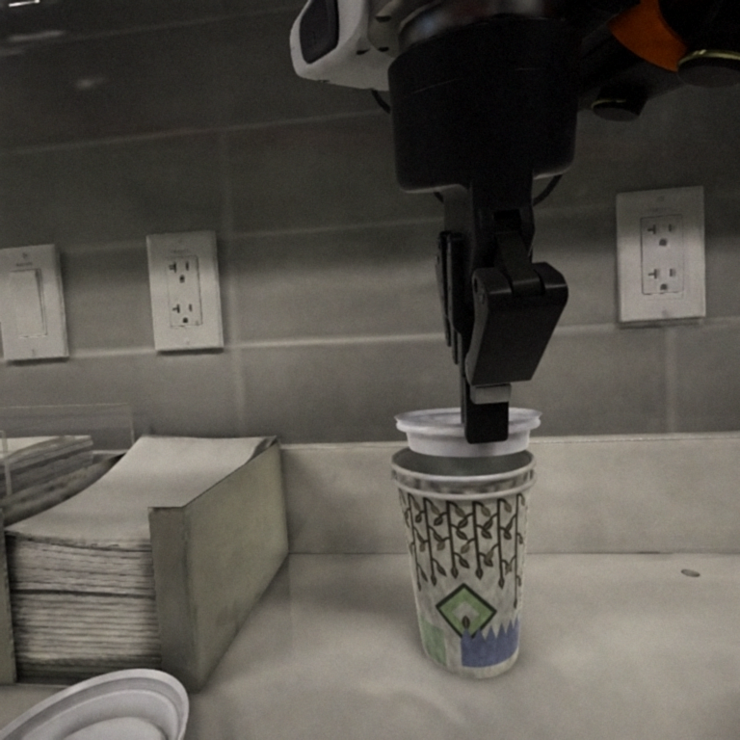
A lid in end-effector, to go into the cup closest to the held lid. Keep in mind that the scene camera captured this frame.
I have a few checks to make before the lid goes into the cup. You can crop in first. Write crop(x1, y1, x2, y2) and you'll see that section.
crop(330, 320, 600, 590)
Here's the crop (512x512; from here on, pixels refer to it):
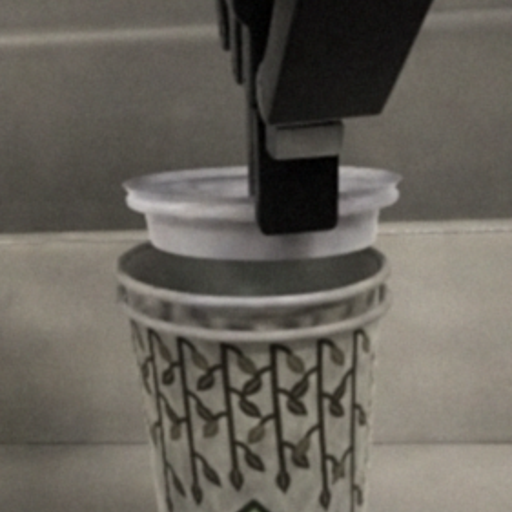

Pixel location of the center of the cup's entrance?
(247, 258)

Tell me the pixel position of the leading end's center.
(259, 238)

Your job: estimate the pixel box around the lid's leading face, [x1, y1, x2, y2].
[151, 221, 374, 261]

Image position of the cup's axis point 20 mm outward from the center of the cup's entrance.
(245, 199)

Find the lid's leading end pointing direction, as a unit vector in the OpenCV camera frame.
[0.05, 1.00, 0.00]

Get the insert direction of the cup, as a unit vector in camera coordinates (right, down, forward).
[0.05, 1.00, 0.05]

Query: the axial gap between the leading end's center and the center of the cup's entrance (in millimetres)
5.4

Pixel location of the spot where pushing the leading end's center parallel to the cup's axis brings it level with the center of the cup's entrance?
(260, 254)

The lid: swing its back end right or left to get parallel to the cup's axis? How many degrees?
0.5° right

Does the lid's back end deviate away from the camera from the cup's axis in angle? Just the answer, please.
Yes

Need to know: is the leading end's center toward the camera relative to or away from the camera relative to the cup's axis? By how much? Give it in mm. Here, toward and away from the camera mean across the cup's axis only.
Can't tell exactly from this view: somewhere between 2.0 mm toward and 9.0 mm away. I'd look again from closer, or from another side.
